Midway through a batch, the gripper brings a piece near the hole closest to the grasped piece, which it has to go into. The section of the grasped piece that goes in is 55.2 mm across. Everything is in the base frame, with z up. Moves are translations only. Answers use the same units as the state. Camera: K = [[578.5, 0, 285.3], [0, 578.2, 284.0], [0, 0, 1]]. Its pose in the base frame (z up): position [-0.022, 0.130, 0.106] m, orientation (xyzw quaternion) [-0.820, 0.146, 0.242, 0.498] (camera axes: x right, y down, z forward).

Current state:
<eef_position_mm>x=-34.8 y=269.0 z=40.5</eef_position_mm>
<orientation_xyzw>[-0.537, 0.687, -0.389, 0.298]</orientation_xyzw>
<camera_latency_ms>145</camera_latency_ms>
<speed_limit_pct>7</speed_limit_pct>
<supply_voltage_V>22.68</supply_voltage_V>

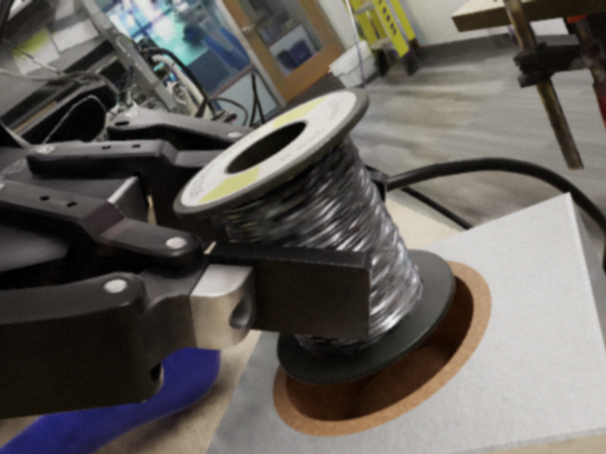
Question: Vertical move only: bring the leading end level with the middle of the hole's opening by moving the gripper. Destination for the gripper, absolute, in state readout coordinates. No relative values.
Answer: x=-34.8 y=269.0 z=36.4
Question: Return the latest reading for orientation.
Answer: [-0.537, 0.687, -0.389, 0.298]
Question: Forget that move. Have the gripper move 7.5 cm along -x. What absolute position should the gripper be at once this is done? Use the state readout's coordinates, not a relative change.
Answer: x=-109.8 y=269.0 z=40.5
